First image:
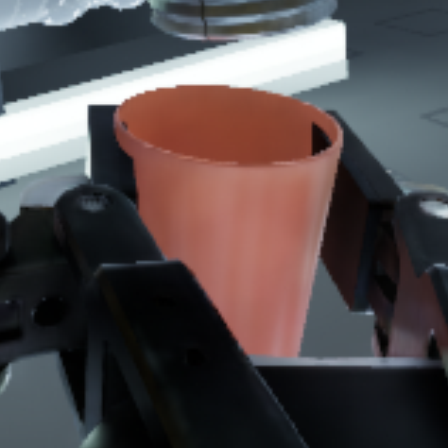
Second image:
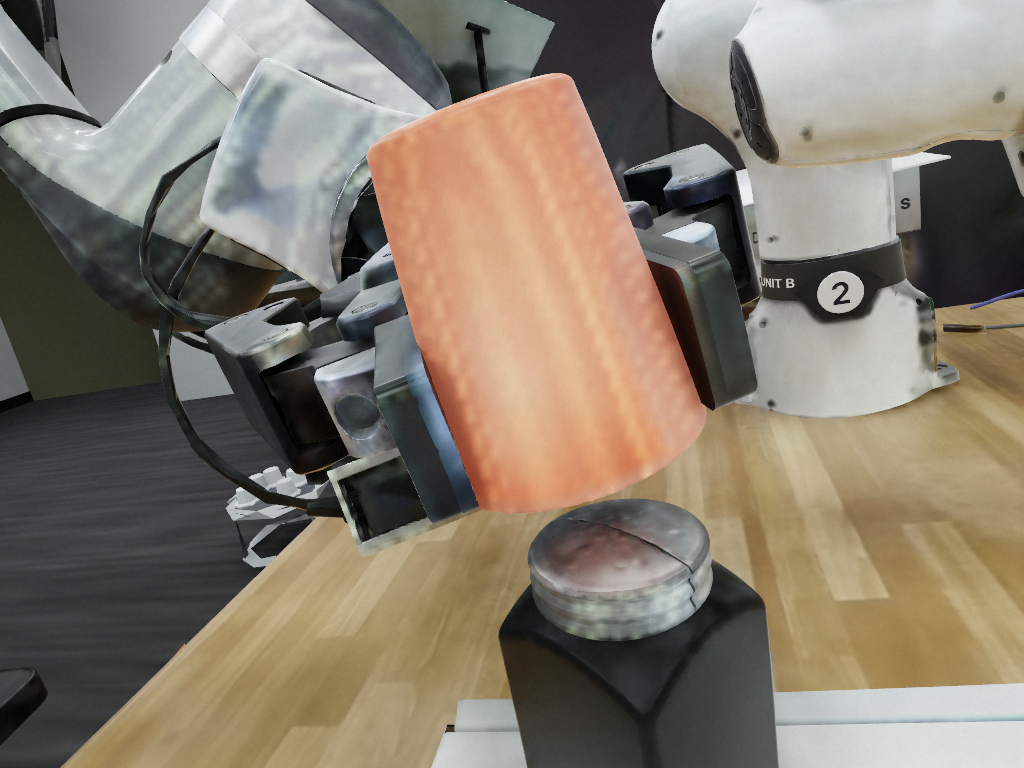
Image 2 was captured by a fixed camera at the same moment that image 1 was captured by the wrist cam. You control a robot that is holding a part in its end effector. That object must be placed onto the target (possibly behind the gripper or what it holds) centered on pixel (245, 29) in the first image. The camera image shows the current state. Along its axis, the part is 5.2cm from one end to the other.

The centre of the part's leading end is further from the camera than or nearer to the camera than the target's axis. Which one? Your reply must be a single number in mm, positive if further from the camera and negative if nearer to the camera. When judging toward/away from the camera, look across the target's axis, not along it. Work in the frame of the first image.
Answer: 3
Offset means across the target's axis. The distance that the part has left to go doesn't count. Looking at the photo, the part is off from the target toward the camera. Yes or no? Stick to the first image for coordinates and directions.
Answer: No
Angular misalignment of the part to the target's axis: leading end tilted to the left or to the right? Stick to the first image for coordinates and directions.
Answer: right
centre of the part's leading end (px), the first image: [225, 117]
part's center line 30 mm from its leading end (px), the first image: [217, 266]
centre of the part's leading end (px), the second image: [578, 444]
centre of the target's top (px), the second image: [611, 523]
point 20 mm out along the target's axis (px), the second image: [592, 413]
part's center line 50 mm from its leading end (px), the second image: [471, 127]
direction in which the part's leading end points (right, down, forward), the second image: [0.32, 0.91, 0.27]
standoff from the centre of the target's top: 17 mm
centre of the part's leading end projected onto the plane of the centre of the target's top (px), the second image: [595, 539]
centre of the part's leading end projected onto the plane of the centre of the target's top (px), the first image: [217, 27]
